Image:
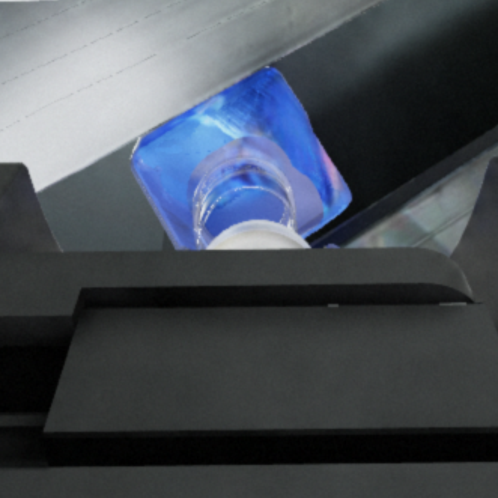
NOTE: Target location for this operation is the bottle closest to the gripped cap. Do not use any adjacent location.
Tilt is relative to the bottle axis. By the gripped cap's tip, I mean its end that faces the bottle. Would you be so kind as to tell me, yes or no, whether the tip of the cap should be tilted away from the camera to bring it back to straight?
No

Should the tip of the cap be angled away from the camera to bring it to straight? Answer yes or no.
no

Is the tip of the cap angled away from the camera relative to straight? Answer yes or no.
yes

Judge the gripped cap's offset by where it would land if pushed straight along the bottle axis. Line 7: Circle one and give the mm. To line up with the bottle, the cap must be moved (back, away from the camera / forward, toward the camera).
Forward, toward the camera, 10 mm

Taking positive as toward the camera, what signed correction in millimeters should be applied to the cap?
+10 mm
